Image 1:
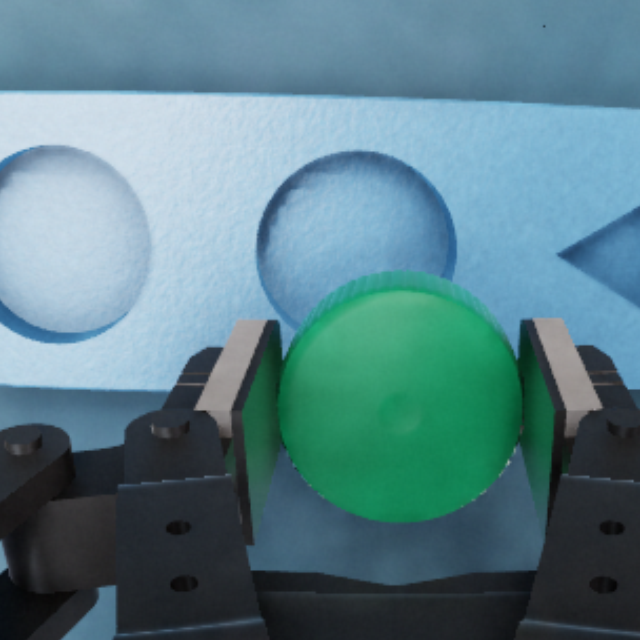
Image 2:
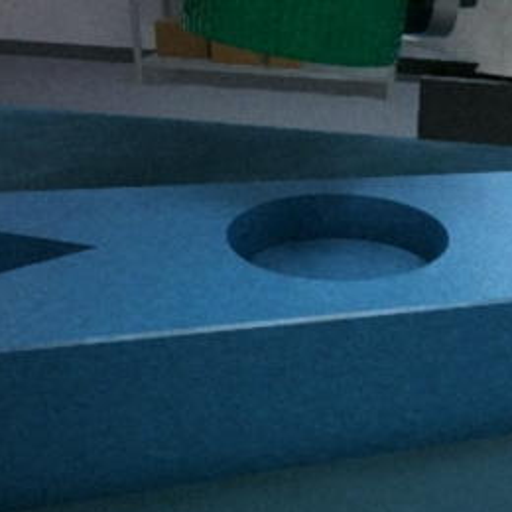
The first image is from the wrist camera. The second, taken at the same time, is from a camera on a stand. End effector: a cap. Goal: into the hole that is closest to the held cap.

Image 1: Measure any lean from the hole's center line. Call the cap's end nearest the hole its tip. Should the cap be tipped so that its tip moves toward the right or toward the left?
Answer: Its tip should move toward the left.

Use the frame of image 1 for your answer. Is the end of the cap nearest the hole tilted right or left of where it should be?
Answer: right

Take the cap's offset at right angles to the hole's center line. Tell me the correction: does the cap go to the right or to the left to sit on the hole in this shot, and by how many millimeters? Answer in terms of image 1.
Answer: To the left, 5.0 millimeters

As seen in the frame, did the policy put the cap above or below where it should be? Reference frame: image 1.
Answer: Below

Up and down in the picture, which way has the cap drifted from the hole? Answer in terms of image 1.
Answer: Down
